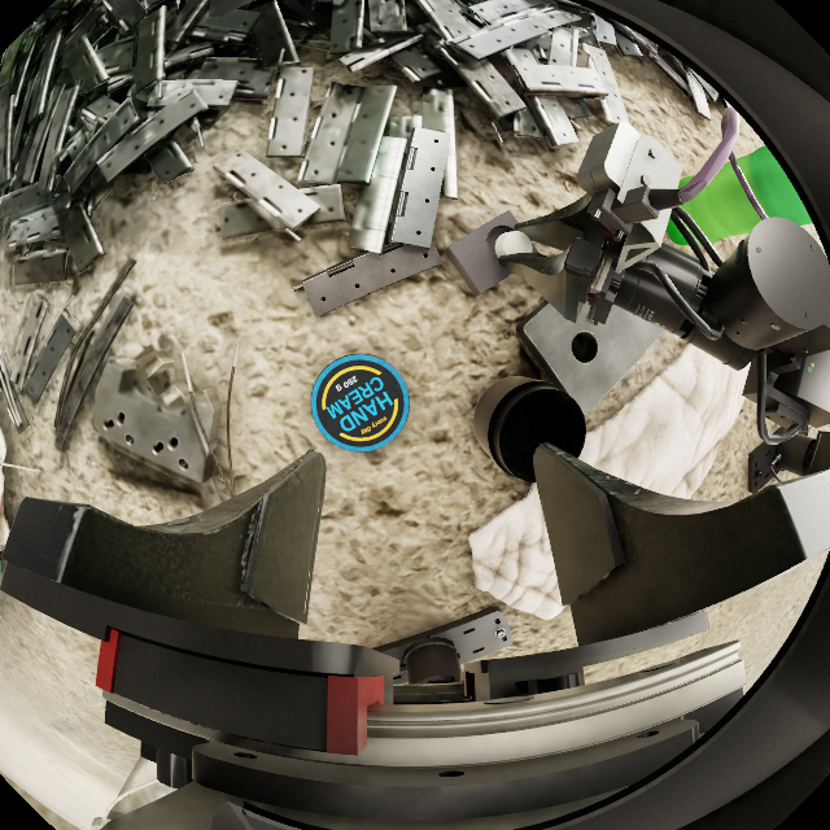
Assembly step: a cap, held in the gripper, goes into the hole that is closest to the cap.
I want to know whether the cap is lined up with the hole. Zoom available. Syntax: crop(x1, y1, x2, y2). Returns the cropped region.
crop(450, 190, 580, 320)
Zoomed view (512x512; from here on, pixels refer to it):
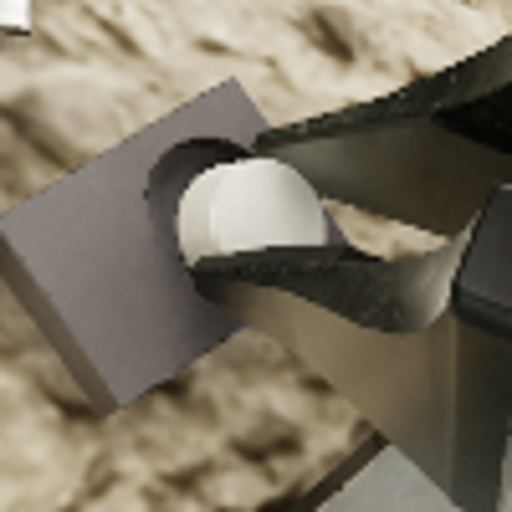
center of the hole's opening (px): [214, 203]
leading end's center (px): [233, 231]
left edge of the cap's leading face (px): [175, 223]
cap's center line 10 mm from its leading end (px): [258, 227]
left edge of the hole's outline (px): [145, 197]
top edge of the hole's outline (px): [212, 136]
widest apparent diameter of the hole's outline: 144 px
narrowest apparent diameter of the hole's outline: 127 px
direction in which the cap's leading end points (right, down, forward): [-0.33, -0.30, 0.90]
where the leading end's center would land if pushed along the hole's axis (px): [224, 236]

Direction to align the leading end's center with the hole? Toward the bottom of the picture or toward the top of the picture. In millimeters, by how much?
up, 8 mm

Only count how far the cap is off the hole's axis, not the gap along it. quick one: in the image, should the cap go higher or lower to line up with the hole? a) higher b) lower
a

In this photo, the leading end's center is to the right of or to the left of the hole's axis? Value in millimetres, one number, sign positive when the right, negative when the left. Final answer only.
2

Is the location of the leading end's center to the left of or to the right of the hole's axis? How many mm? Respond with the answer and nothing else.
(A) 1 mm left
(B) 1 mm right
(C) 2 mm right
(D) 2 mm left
C

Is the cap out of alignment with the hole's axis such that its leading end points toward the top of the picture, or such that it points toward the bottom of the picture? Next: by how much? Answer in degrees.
up, 7°
